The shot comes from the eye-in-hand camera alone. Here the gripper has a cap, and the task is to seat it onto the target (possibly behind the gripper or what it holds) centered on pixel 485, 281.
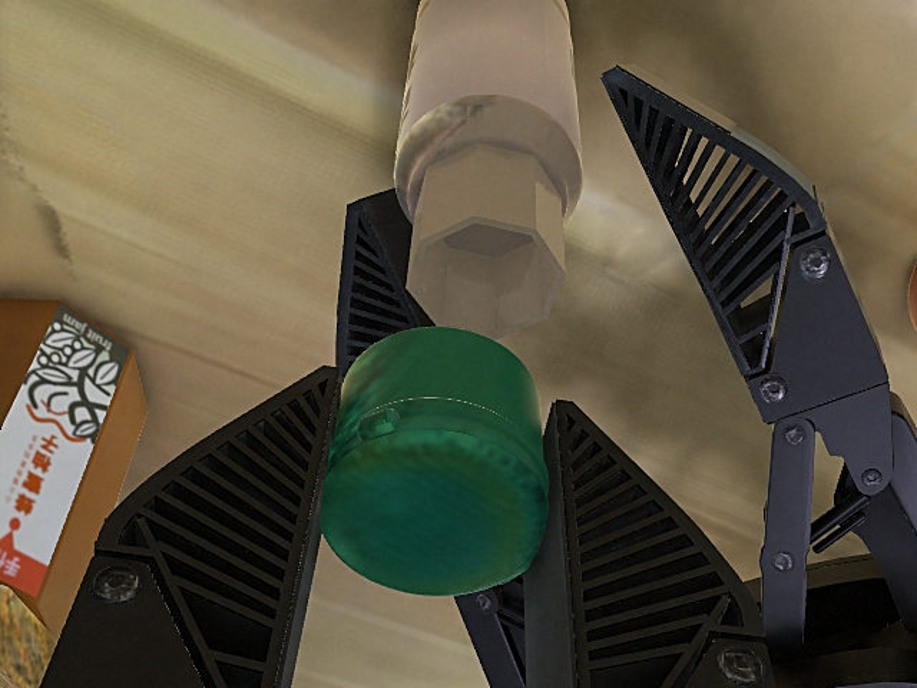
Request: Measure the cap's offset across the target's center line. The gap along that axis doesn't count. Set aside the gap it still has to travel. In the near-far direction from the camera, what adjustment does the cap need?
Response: Move it nearer the camera.
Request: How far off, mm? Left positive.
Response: 7 mm
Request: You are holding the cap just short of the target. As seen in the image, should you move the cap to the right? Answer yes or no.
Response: Yes
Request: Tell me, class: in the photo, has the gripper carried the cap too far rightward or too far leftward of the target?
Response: It has carried it too far leftward.
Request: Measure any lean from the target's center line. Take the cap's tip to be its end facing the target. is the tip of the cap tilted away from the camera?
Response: yes
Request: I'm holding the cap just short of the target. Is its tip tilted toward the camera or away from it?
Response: Away from the camera.
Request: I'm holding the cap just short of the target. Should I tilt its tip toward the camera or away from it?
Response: Toward the camera.
